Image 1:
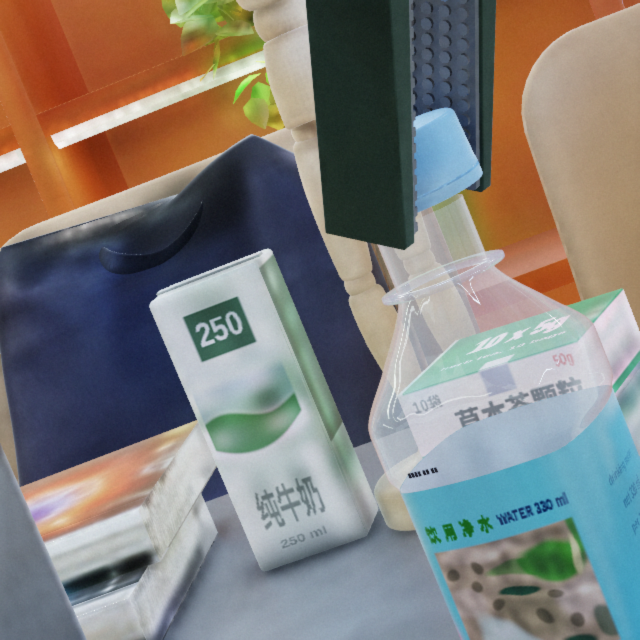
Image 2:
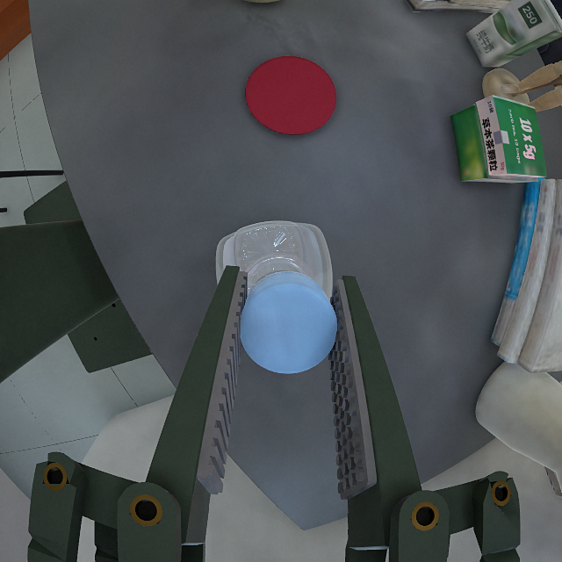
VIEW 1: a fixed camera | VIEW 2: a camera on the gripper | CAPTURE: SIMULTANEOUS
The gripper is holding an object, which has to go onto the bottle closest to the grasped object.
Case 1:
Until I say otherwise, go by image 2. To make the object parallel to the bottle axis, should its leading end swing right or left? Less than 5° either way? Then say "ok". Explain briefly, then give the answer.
Leading end at [287, 313]
10 mm back along its center line: [287, 322]
If it were straight, that would be at [289, 322]
The difference has a component of 1.7 px left
At about 2.98 px/mm, that's 1.7 / 2.98 = 0.6 mm
Its rear end leans asin(0.6 / 10) = 3° that way, so its leading end points right
Answer: ok
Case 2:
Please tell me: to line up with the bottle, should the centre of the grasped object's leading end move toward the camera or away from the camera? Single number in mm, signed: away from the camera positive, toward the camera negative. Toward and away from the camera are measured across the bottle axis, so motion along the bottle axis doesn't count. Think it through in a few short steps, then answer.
Image 2: leading end at [287, 313], bottle at [278, 291]
Image 1: leading end at [426, 198], bottle at [441, 274]
Let g be the gap along the axis, d the offset away from image 2's camera, and s the offset to the right in image 2
s ≈ 1.1 mm
In image 2 it looks 8.4 mm out along the axis: 0.26 g + 0.97 d - 0.02 s = 8.4
In image 1 it looks 19.3 mm out along the axis: 0.99 g - 0.04 d + 0.14 s = 19.3
Solving: g = 19.5 mm, d = 3.5 mm
Answer: -3.5
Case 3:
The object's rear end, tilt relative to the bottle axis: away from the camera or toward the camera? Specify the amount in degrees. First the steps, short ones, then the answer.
If it were straight, the object would be seen about 20° from end-on
It's seen about 18° from end-on
Its rear end leans 20 - 18 = 2° toward the camera, so its leading end points away from the camera
Answer: toward, 2°
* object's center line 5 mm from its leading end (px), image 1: [418, 180]
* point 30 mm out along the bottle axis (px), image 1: [398, 166]
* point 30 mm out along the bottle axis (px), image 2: [284, 314]
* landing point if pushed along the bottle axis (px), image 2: [282, 298]
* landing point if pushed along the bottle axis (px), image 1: [455, 268]
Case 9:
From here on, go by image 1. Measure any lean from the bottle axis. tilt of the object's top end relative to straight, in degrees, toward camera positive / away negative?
+3°
